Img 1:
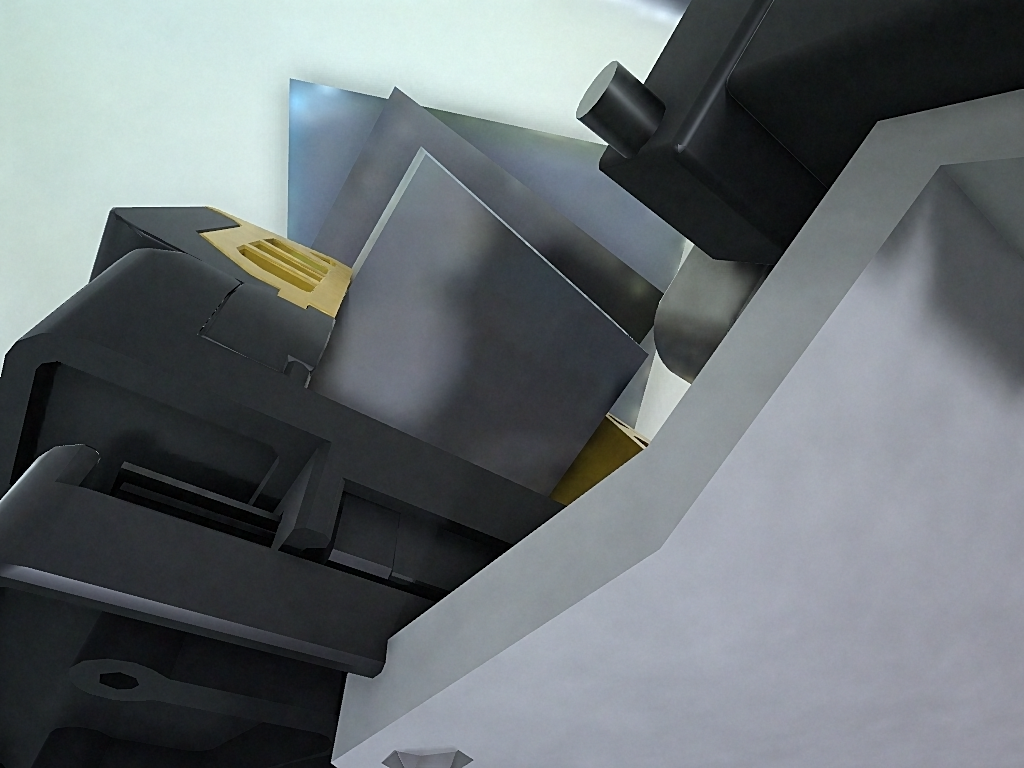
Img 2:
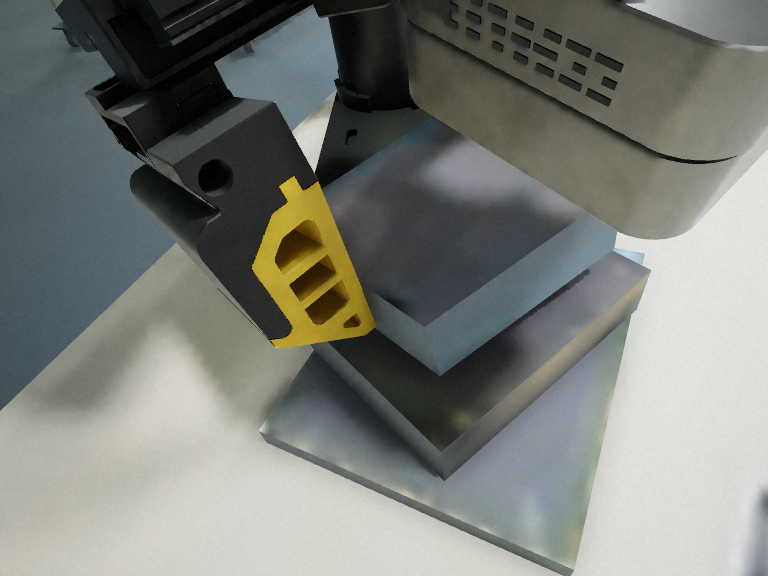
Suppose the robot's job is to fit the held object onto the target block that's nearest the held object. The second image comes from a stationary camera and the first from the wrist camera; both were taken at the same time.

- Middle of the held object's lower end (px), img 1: (461, 353)
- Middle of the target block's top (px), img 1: (478, 310)
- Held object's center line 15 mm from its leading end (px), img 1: (468, 377)
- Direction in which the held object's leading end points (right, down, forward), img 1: [-0.18, -0.44, 0.88]
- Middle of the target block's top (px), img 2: (470, 292)
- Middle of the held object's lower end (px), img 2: (443, 260)
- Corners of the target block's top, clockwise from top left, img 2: (297, 312), (487, 184), (651, 270), (443, 461)
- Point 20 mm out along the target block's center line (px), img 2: (470, 247)
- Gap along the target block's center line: 8 mm
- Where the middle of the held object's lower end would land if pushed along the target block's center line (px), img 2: (444, 277)
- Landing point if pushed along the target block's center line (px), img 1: (460, 344)

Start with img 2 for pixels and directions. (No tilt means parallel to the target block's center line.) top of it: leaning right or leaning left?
left

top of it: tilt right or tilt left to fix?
right

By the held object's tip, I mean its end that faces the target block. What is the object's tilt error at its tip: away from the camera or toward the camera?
The tip is off by 3° away from the camera.

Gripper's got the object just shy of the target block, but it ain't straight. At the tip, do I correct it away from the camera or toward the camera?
Toward

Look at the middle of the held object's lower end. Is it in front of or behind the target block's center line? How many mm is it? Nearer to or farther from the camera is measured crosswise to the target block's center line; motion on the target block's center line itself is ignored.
7 mm behind

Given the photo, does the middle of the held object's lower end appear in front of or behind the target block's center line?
Behind

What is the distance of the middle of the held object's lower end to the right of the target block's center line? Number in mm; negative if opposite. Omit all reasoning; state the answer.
-8

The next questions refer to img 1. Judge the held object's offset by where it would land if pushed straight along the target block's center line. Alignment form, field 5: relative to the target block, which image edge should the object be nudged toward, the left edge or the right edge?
Right edge

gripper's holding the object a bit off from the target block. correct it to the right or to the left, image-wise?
to the right
